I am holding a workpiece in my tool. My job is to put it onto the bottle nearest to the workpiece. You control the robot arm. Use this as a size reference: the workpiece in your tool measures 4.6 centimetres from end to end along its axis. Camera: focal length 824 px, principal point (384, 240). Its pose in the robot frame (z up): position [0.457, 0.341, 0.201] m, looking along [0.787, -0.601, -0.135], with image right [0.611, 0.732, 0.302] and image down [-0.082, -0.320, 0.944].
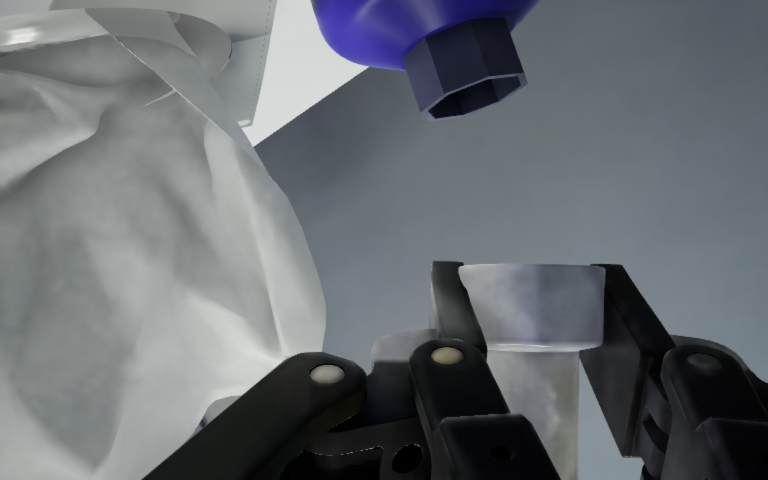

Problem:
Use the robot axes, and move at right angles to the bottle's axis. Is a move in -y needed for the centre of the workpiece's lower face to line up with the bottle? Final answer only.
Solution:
no
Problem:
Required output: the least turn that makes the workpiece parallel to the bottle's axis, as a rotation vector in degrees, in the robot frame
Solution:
[-17, 9, 0]
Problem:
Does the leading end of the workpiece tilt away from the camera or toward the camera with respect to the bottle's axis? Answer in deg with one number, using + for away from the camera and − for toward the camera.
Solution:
0
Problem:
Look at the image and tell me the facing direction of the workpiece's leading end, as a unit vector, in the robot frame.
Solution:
[0.15, 0.28, -0.95]
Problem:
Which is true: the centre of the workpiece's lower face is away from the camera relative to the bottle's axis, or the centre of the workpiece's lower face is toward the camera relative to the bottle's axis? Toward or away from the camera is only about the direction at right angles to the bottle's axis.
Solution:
away
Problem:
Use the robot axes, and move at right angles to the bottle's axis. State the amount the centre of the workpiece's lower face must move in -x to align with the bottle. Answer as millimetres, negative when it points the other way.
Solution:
+2.1
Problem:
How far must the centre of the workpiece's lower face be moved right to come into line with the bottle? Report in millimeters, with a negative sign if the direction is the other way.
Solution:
+0.4
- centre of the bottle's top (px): (474, 98)
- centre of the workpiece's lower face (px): (530, 267)
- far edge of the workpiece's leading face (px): (532, 270)
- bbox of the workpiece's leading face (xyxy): [458, 263, 605, 270]
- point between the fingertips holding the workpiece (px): (521, 302)
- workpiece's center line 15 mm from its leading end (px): (530, 343)
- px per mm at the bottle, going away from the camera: 1.3
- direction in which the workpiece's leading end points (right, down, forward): [0.02, -1.00, 0.08]
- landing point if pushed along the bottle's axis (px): (474, 102)
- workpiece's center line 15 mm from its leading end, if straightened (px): (555, 339)
